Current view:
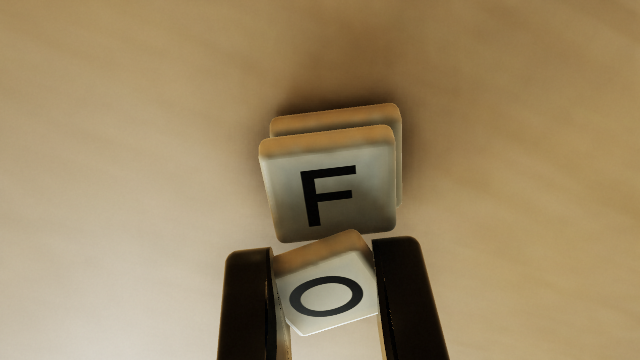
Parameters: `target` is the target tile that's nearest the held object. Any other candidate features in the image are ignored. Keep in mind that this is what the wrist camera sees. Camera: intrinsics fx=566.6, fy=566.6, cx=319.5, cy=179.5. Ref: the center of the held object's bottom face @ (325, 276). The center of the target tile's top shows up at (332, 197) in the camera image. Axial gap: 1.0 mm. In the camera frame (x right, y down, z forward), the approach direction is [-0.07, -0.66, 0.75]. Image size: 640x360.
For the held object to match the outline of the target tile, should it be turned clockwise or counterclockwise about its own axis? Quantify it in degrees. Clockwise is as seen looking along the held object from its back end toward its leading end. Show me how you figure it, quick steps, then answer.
Across its leading end, its midline runs from (274, 293) to (378, 257)
Matched to the target tile, that would run from (267, 282) to (382, 269)
So it's rolled about 20° counterclockwise
Final answer: Clockwise, 20°
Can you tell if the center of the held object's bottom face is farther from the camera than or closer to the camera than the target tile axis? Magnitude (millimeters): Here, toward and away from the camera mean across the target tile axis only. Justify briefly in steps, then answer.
Leading end at (325, 276), target tile at (332, 197)
Gap along the axis ≈ 1.0 mm
Pushed straight on, it lands at (324, 271)
Its miss has a component of 72.7 px farther from the camera
Scale that way ≈ 4.42 px/mm
Offset = 72.7 / 4.42 = 16.4 mm
Final answer: Farther, 16.4 mm
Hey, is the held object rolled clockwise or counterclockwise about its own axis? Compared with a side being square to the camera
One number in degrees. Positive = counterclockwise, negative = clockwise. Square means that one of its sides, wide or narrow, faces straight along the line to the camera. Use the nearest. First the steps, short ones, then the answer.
Across its leading end, its midline runs from (274, 293) to (378, 257)
Square to the camera, that would run from (267, 281) to (382, 271)
So it's rolled about 22° counterclockwise
Final answer: +22
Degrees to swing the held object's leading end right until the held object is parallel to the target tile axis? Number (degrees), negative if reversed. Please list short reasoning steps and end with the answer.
Leading end at (325, 276)
10 mm back along its center line: (329, 330)
If it were straight, that would be at (329, 328)
The difference has a component of 0.3 px left
At about 6.7 px/mm, that's 0.3 / 6.7 = 0.0 mm
Its back end leans asin(0.0 / 10) = 0° that way
Final answer: 0
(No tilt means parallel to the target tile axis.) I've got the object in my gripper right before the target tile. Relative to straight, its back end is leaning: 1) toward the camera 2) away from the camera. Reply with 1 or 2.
2
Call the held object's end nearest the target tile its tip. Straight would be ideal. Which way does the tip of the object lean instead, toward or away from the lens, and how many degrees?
Toward the lens, 3°
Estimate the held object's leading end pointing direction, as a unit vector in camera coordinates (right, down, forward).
[-0.06, -0.70, 0.72]
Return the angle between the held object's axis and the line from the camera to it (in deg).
54°
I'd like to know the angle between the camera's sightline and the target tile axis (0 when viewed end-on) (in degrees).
44°
